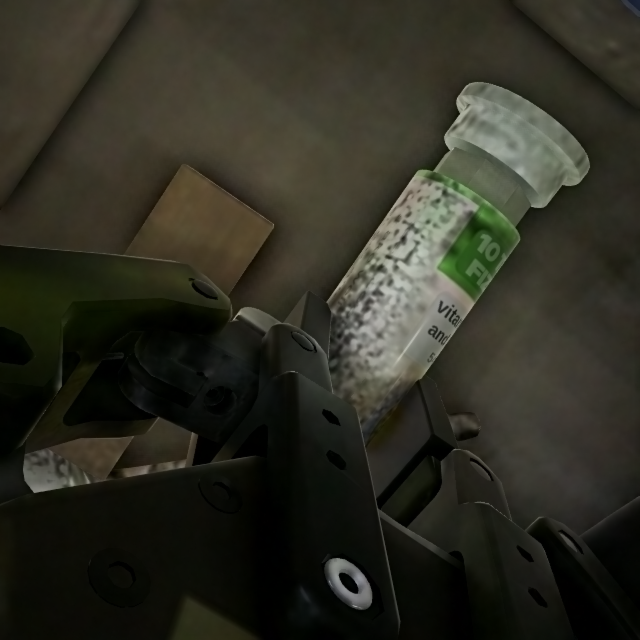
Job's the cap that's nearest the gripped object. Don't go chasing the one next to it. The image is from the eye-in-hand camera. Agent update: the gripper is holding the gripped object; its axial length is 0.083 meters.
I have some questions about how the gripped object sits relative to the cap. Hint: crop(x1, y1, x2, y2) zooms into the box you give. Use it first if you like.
crop(250, 50, 640, 440)
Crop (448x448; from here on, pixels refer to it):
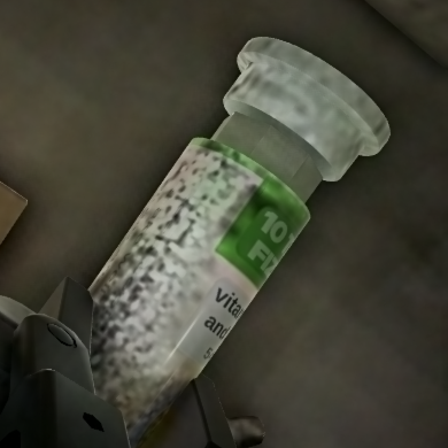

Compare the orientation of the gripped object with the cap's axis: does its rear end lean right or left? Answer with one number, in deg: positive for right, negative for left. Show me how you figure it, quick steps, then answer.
Leading end at (272,147)
50 mm back along its center line: (131,345)
If it were straight, that would be at (128,341)
The difference has a component of 4.2 px right
At about 4.75 px/mm, that's 4.2 / 4.75 = 0.9 mm
Its rear end leans asin(0.9 / 50) = 1° that way, so its leading end points left
Answer: +1

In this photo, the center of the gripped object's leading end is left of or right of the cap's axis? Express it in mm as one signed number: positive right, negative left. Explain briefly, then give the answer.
Leading end at (272,147), cap at (279,140)
Gap along the axis ≈ 1.5 mm
Pushed straight in, it lands at (277,141)
Its miss has a component of 1.1 px left
Scale that way ≈ 4.92 px/mm
Offset = 1.1 / 4.92 = 0.2 mm
Answer: -0.2

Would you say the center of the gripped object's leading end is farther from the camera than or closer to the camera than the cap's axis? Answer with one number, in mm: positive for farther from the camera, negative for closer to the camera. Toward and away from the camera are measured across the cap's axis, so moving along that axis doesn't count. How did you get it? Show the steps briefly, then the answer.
Leading end at (272,147), cap at (279,140)
Gap along the axis ≈ 1.5 mm
Pushed straight in, it lands at (277,141)
Its miss has a component of 2.4 px farther from the camera
Scale that way ≈ 1.05 px/mm
Offset = 2.4 / 1.05 = 2.3 mm
Answer: +2.3

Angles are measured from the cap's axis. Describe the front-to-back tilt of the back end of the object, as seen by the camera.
Leaning toward the camera

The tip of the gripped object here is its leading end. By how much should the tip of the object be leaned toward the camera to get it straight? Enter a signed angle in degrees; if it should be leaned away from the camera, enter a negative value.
5°
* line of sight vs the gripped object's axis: 74 deg
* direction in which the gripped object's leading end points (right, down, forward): [0.58, -0.81, -0.04]
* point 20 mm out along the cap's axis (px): (219,221)
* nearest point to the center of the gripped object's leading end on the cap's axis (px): (275,146)
